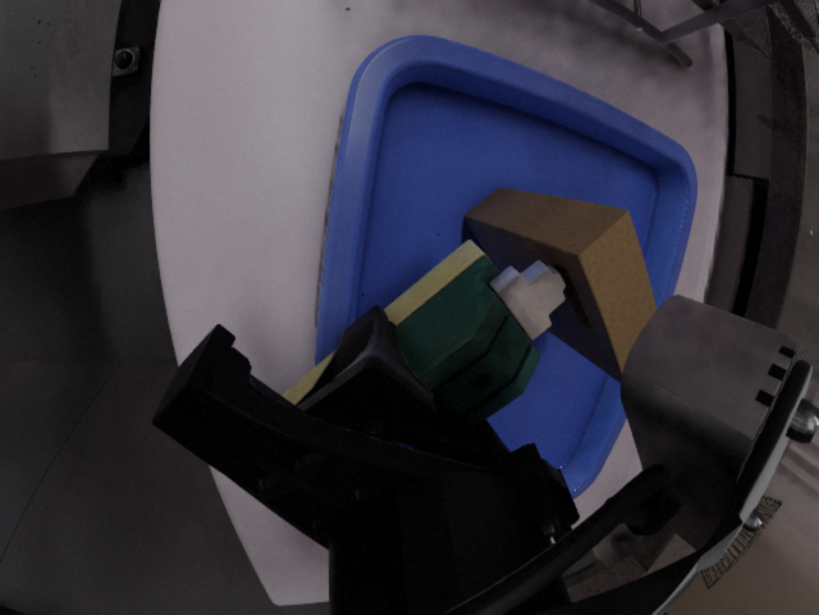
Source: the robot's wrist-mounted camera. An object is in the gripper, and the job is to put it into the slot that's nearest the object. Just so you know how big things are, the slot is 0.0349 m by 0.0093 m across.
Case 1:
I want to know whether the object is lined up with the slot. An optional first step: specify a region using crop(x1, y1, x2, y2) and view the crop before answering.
crop(360, 230, 630, 500)
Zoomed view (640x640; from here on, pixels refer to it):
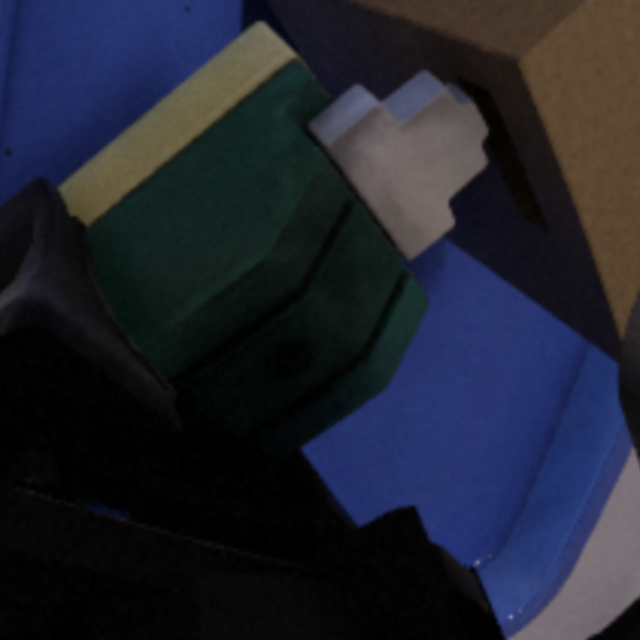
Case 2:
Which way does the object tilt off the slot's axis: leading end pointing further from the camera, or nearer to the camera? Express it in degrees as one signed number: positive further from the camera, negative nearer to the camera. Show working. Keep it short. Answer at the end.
If it were straight, the object would be seen about 69° from end-on
It's seen about 79° from end-on
Its rear end leans 79 - 69 = 10° further from the camera, so its leading end points nearer to the camera
Answer: -10
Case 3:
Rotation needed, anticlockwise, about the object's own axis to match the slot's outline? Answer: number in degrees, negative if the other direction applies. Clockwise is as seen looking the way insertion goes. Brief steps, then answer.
Across its leading end, its midline runs from (461, 88) to (480, 123)
Matched to the slot, that would run from (459, 86) to (482, 125)
So it's rolled about 7° clockwise
Answer: 7
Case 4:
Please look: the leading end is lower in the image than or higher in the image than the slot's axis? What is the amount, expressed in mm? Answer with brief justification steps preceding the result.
Leading end at (471, 106), slot at (506, 157)
Gap along the axis ≈ 2.8 mm
Pushed straight in, it lands at (482, 96)
Its miss has a component of 62.3 px toward the top of the picture
Scale that way ≈ 5.8 px/mm
Offset = 62.3 / 5.8 = 10.7 mm
Answer: higher, 10.7 mm
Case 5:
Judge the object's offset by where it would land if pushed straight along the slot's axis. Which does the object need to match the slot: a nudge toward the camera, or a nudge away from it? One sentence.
It needs a nudge away from the camera.
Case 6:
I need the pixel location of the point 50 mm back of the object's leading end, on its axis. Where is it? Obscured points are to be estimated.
(239, 294)
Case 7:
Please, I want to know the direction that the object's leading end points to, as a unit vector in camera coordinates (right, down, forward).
[0.76, -0.62, -0.17]
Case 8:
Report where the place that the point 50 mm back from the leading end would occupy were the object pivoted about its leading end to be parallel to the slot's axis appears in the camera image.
(240, 301)
